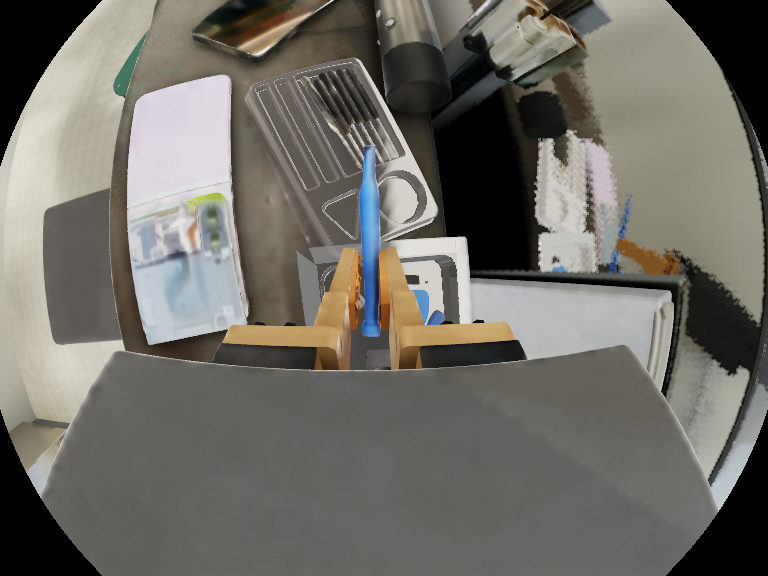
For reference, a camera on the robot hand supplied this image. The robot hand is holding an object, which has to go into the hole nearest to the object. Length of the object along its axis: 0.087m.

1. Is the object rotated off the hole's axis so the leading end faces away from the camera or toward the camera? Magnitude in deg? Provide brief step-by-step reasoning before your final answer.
If it were straight, the object would be seen about 61° from end-on
It's seen about 52° from end-on
Its tail end leans 61 - 52 = 9° toward the camera, so its leading end points away from the camera
Answer: Away, 9°
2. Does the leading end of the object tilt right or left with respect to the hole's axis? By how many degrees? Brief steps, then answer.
Leading end at (371, 336)
50 mm back along its center line: (369, 237)
If it were straight, that would be at (366, 233)
The difference has a component of 2.8 px right
At about 2.4 px/mm, that's 2.8 / 2.4 = 1.2 mm
Its tail end leans asin(1.2 / 50) = 1° that way, so its leading end points left
Answer: Left, 1°
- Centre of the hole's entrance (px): (383, 369)
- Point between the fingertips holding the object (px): (369, 262)
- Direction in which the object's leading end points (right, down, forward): [0.00, 0.88, 0.47]
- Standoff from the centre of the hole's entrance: 20.4 mm
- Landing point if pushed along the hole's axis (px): (373, 370)
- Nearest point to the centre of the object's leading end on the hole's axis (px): (382, 336)
